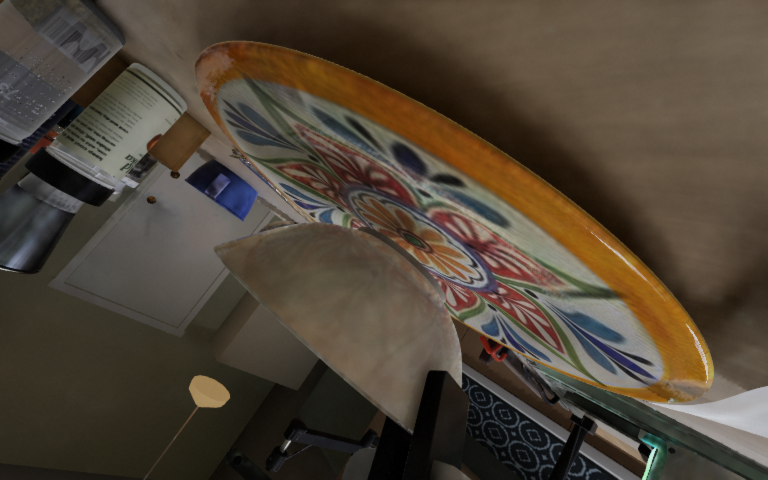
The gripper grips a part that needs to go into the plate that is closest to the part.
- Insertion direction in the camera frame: [0.56, -0.81, 0.19]
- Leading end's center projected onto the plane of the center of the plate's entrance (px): (408, 251)
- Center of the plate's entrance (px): (405, 256)
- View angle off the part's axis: 76°
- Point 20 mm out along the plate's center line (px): (386, 284)
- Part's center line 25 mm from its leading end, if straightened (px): (373, 305)
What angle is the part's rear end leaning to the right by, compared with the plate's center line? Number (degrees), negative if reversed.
-6
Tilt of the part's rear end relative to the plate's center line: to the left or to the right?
Left
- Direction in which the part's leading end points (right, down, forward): [0.64, -0.72, 0.27]
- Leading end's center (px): (399, 265)
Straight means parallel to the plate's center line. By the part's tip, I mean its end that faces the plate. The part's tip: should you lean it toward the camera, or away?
toward
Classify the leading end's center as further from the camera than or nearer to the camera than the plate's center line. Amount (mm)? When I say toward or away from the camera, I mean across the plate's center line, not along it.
Unclear from this view: somewhere between 25.0 mm nearer and 11.0 mm nearer. I'd look again from closer, or from another side.
